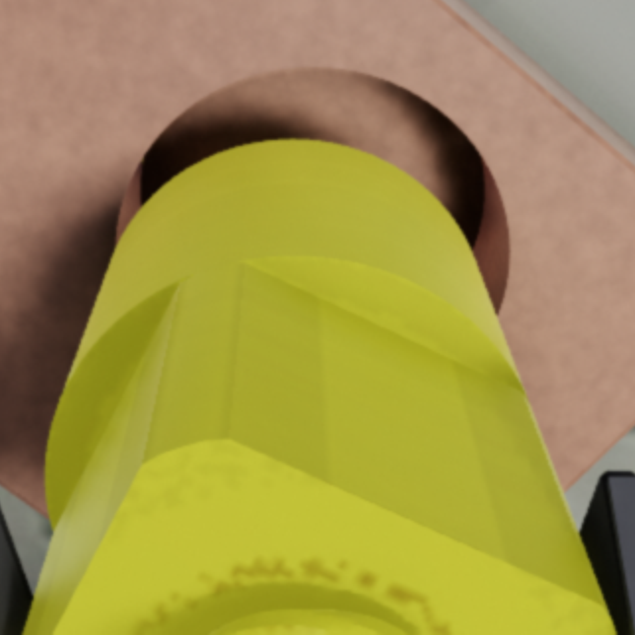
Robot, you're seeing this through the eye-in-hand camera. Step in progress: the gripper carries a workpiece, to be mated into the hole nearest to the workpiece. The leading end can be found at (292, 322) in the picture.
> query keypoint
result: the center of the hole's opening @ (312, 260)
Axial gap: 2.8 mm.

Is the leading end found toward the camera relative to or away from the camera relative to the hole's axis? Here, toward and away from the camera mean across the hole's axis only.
Away

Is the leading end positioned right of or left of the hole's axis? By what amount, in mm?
Left, 2.0 mm

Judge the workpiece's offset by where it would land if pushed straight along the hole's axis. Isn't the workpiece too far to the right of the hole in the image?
No

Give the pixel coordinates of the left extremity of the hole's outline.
(115, 256)

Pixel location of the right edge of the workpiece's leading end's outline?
(484, 324)

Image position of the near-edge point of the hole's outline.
(315, 67)

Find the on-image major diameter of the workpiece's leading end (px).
382 px

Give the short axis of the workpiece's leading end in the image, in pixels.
351 px

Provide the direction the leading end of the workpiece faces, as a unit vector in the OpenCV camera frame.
[0.00, -0.32, 0.95]

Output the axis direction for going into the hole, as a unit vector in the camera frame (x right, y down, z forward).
[0.02, -0.32, 0.95]

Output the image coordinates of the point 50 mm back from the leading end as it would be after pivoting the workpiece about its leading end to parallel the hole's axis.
(283, 605)

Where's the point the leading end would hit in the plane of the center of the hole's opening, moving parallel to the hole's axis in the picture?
(293, 312)
